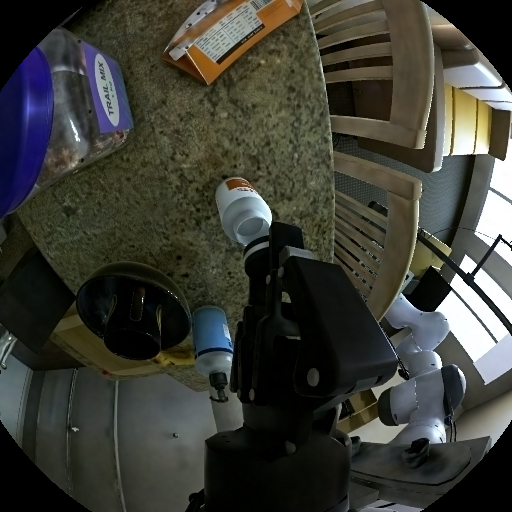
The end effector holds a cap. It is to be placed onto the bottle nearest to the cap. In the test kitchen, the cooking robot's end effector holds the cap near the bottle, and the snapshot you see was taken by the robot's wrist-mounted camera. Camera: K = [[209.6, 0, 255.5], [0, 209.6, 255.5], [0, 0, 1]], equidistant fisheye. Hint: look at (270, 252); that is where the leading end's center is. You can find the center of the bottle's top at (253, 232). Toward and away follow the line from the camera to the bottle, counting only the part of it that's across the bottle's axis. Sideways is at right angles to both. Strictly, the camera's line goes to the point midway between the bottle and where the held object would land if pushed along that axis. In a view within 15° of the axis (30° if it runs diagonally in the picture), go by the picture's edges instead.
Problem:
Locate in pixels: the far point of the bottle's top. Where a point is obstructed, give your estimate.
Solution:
(259, 244)
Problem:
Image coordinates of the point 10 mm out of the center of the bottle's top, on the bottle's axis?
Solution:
(256, 237)
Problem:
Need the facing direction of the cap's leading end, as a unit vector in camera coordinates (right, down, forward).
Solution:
[-0.10, -0.82, 0.57]
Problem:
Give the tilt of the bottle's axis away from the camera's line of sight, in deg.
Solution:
33 deg
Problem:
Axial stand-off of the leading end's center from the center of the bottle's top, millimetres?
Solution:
41.9 mm
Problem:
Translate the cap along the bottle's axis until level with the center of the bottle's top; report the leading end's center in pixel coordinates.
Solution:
(255, 225)
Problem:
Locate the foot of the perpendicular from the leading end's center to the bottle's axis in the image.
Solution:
(267, 259)
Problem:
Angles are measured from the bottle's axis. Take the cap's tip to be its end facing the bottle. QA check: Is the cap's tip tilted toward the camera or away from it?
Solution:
The tip is tilted 14° toward the camera.
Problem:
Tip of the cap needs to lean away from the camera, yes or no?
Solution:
Yes
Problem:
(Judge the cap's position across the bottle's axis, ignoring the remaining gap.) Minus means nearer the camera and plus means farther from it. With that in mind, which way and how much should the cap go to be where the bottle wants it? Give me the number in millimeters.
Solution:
+5.2 mm
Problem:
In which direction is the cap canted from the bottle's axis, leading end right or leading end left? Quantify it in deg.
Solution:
right, 15 deg
